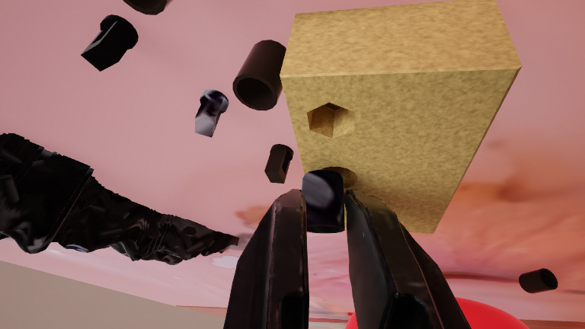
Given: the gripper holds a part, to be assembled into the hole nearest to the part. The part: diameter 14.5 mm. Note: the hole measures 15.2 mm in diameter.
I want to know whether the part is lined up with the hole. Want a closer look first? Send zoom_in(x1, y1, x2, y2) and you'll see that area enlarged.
zoom_in(260, 130, 390, 260)
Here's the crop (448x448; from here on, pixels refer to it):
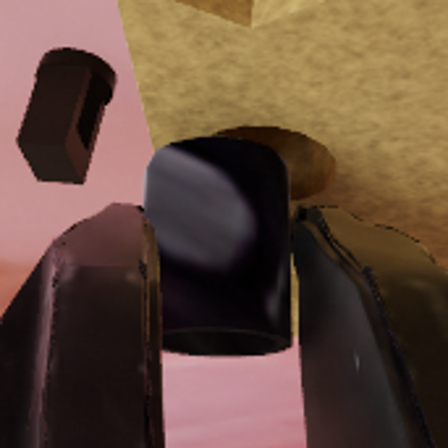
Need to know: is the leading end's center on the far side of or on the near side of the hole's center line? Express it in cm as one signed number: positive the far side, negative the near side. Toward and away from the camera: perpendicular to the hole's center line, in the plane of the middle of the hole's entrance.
-0.48
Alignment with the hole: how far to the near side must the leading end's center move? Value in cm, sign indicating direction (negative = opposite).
-0.48
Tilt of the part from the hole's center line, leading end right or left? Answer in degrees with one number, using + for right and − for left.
-5
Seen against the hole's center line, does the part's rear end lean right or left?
right
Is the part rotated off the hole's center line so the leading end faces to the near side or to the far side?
near side
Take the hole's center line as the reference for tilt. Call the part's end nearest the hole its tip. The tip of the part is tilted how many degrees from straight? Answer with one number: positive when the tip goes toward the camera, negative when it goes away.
+12°
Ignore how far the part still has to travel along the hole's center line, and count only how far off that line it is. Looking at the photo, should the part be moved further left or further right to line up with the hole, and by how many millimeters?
Further right, 5.1 mm
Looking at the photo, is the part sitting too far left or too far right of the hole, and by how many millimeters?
Too far left, 5.1 mm
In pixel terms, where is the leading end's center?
[216, 147]
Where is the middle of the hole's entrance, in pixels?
[263, 166]
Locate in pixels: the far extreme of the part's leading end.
[214, 169]
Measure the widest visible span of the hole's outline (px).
146 px
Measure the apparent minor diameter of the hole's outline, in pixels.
76 px
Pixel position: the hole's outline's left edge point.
[191, 158]
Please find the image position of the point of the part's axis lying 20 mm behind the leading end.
[215, 343]
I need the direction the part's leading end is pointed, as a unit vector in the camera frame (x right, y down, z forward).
[0.04, -0.92, 0.38]
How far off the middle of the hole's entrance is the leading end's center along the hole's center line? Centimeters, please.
0.13 cm
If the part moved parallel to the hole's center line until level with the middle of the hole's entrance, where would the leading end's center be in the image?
[217, 136]
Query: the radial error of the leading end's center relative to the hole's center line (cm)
0.70 cm
